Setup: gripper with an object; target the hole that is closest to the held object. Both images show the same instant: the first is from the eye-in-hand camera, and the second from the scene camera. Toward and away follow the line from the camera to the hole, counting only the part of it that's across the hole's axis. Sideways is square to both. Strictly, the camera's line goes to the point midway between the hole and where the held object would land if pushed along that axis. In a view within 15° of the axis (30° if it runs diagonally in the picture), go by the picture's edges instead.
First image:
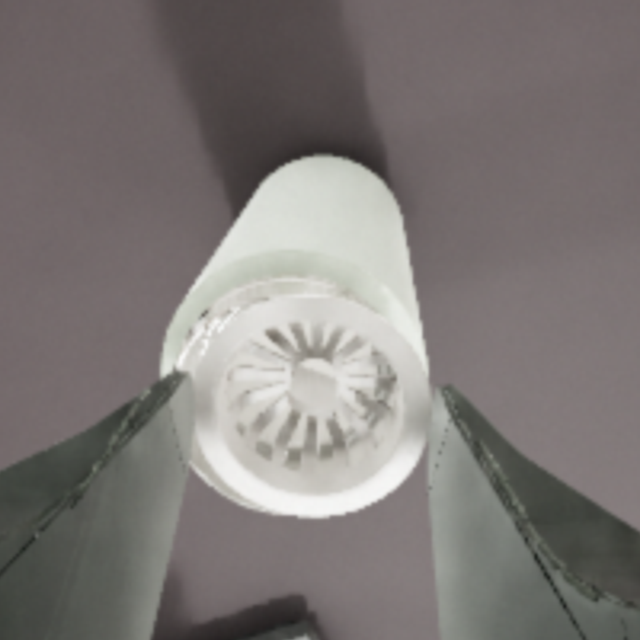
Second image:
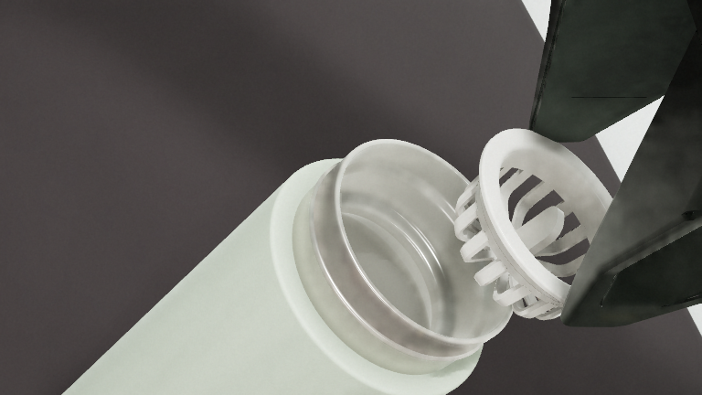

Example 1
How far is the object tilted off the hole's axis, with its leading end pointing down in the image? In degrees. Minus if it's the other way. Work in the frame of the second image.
0
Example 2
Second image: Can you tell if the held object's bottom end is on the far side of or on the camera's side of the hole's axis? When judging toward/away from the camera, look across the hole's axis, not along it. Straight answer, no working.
far side
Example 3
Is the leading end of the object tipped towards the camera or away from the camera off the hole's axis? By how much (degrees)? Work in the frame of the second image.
0 degrees
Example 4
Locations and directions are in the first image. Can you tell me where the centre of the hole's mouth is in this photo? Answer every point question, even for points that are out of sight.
(286, 410)
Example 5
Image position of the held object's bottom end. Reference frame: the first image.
(315, 375)
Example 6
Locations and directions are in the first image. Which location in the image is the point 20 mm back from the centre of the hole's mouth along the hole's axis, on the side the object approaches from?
(277, 454)
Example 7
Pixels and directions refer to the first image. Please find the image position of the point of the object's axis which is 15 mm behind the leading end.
(310, 407)
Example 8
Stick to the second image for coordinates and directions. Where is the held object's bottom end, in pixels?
(505, 255)
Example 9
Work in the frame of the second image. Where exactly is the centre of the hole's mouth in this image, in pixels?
(431, 236)
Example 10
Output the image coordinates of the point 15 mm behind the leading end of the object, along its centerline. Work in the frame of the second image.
(555, 221)
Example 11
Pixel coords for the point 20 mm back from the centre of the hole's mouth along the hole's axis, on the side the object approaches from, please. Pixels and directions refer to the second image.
(492, 189)
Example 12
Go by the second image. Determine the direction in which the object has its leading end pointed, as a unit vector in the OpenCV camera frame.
[-0.58, 0.50, 0.64]
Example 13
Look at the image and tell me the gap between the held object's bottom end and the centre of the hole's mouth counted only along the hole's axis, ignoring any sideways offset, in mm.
9.3 mm
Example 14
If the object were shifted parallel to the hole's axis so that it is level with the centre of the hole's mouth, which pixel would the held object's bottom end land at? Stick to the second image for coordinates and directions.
(476, 275)
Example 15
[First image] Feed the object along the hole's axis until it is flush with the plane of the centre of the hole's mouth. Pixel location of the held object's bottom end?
(317, 357)
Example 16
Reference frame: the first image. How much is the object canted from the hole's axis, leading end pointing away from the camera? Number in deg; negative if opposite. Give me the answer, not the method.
0
